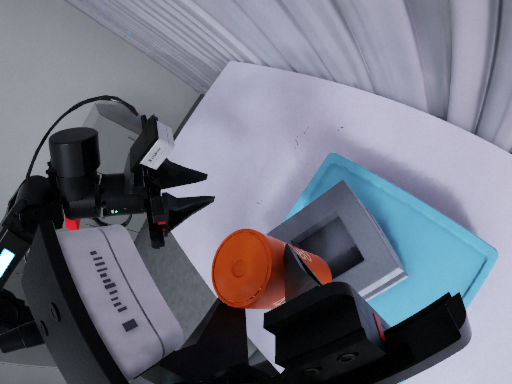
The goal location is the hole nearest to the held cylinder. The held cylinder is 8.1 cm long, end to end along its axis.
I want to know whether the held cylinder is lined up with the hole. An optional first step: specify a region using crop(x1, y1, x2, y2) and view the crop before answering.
crop(180, 124, 440, 384)
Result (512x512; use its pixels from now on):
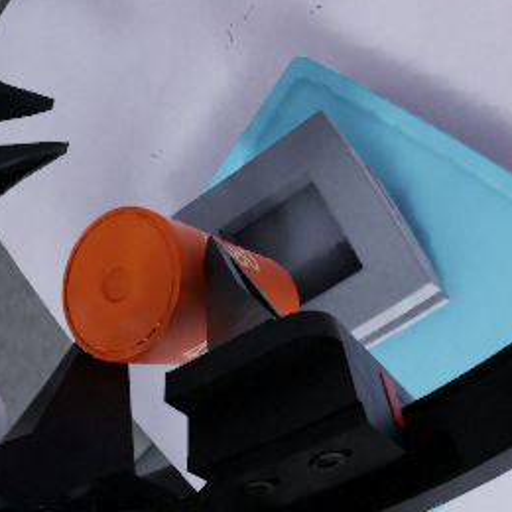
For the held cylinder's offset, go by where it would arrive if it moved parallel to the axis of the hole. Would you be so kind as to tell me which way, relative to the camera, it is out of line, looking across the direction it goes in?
Away from the camera
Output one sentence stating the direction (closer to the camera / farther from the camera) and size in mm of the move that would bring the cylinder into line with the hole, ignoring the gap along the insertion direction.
Move it 7.1 mm closer to the camera.
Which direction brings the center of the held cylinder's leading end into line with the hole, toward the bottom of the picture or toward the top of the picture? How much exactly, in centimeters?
up, 2.87 cm
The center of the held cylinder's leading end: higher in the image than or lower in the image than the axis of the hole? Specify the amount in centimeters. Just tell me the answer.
lower, 2.87 cm
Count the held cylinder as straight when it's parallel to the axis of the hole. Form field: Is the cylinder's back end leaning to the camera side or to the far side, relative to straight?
The back end leans 4° to the far side.
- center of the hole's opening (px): (285, 248)
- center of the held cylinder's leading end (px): (247, 310)
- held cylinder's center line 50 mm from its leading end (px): (177, 296)
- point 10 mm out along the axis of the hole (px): (277, 245)
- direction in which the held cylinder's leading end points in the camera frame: [0.62, 0.37, 0.69]
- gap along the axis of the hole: 1.09 cm
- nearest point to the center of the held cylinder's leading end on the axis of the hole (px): (276, 245)
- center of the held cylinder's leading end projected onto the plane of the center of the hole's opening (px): (258, 311)
